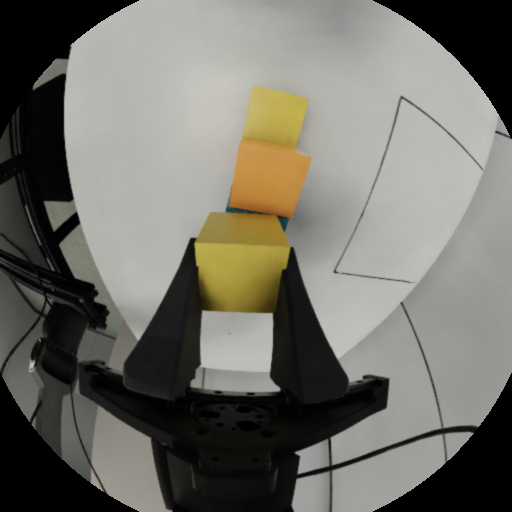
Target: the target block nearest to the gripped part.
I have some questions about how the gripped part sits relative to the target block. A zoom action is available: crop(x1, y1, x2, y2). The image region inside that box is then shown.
crop(180, 190, 330, 340)
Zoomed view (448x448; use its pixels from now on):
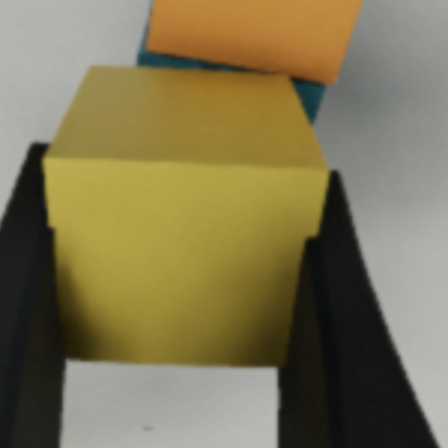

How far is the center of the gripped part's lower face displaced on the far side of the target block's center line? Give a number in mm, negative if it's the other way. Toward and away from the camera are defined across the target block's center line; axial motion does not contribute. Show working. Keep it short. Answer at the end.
Leading end at [184, 158], target block at [214, 147]
Gap along the axis ≈ 7.5 mm
Pushed straight on, it lands at [186, 138]
Its miss has a component of 7.7 px toward the camera
Scale that way ≈ 3.7 px/mm
Offset = 7.7 / 3.7 = 2.1 mm
=> -2.1

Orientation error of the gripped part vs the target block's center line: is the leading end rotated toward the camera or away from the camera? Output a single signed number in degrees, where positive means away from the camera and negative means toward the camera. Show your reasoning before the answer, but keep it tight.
If it were straight, the gripped part would be seen about 36° from end-on
It's seen about 27° from end-on
Its tail end leans 36 - 27 = 9° toward the camera, so its leading end points away from the camera
=> +9

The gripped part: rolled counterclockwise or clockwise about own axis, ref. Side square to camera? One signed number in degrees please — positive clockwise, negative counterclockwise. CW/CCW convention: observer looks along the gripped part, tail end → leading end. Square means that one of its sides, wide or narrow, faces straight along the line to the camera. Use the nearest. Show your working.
Across its leading end, its midline runs from [91, 154] to [277, 163]
Square to the camera, that would run from [91, 156] to [277, 161]
So it's rolled about 1° clockwise
=> +1

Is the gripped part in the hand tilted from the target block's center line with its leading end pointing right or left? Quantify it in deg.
2° left

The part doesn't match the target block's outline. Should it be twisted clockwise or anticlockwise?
clockwise

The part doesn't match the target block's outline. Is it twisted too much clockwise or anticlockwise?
anticlockwise

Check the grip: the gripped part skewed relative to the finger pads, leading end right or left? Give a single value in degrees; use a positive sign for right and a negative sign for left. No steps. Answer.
-1

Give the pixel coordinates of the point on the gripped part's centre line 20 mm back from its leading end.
[183, 209]

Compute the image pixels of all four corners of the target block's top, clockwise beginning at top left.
[136, 52], [327, 87], [278, 226], [117, 201]
